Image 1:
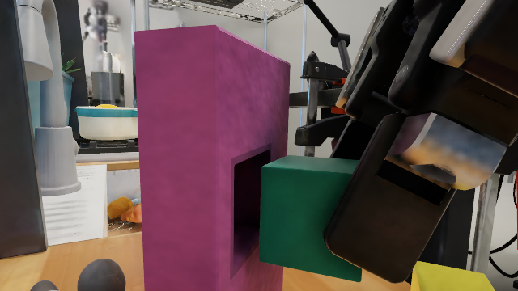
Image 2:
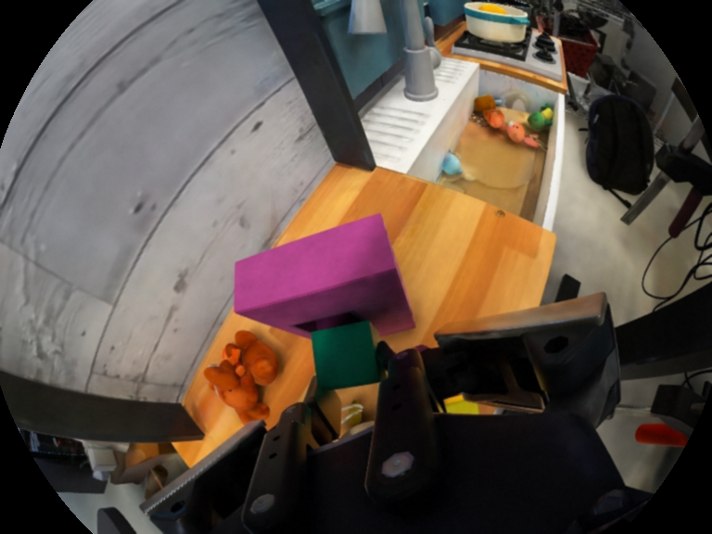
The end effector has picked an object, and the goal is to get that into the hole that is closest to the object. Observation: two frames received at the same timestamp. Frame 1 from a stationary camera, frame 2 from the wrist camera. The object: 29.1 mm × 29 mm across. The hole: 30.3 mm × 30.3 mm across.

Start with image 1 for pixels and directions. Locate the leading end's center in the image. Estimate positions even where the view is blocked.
(274, 201)
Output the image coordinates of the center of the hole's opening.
(253, 202)
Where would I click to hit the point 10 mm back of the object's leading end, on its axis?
(303, 205)
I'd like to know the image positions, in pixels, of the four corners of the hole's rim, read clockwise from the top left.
(234, 165), (269, 149), (267, 228), (233, 270)
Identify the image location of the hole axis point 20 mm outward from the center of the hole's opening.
(316, 211)
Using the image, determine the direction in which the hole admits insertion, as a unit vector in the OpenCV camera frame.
[-0.94, -0.07, 0.34]
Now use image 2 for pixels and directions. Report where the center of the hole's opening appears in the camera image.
(331, 325)
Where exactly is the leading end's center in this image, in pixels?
(346, 331)
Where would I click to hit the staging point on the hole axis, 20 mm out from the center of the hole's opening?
(337, 362)
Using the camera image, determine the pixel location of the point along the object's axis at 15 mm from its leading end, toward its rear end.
(351, 359)
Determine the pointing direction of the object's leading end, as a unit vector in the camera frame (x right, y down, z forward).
[-0.16, -0.88, 0.44]
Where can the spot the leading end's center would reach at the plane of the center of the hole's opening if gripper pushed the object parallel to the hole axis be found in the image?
(345, 322)
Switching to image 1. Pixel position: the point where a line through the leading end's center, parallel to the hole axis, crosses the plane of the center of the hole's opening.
(261, 200)
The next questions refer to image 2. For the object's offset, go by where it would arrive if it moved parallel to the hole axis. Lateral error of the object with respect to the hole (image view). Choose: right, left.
Right
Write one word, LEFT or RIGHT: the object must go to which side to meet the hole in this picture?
LEFT
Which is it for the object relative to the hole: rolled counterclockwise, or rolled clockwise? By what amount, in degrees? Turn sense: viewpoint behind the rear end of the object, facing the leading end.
3° clockwise
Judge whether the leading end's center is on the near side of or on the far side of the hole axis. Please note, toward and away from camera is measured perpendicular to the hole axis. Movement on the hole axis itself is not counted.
near side
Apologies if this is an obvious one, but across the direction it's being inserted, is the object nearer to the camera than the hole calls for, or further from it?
nearer
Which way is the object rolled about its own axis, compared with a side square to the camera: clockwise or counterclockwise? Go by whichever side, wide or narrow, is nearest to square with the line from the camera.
counterclockwise
